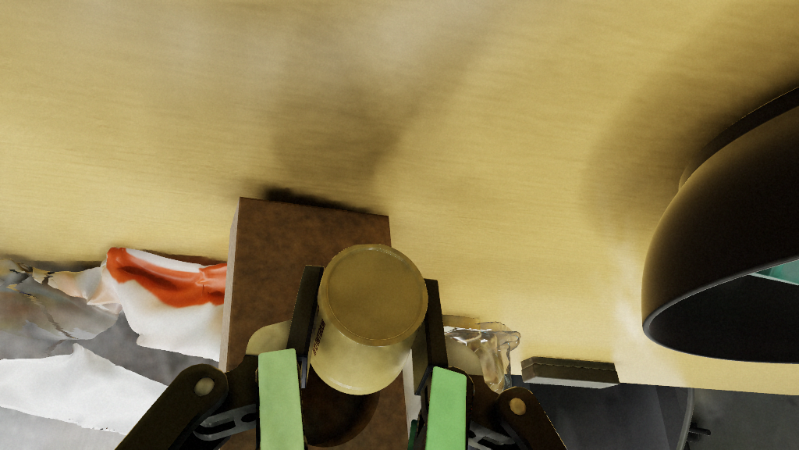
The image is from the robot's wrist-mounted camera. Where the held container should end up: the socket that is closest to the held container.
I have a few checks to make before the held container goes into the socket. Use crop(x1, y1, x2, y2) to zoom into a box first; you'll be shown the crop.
crop(190, 130, 510, 450)
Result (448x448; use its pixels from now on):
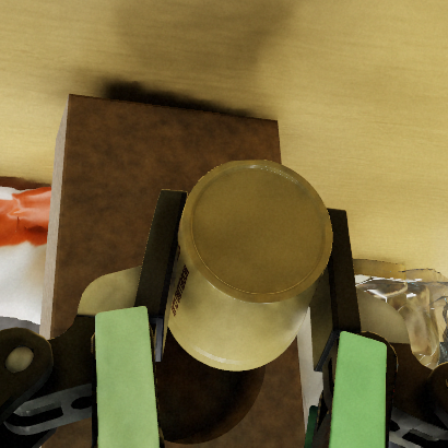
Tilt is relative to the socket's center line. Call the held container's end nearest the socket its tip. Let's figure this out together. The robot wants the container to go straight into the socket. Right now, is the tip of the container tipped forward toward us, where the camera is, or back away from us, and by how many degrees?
Back away from us, 11.1 degrees.
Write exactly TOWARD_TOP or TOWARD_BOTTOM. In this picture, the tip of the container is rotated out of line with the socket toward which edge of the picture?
TOWARD_BOTTOM
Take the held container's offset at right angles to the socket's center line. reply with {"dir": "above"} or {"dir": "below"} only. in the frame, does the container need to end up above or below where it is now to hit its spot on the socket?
{"dir": "below"}
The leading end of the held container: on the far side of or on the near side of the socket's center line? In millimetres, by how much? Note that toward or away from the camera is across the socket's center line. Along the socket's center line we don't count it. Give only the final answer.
far side, 12.0 mm
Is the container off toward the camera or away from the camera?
away from the camera
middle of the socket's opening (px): [194, 350]
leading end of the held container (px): [234, 291]
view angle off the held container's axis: 19.6°
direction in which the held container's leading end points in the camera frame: [-0.20, 0.56, 0.81]
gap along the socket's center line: 17.4 mm
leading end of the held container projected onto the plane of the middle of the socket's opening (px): [216, 300]
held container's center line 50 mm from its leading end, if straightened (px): [310, 257]
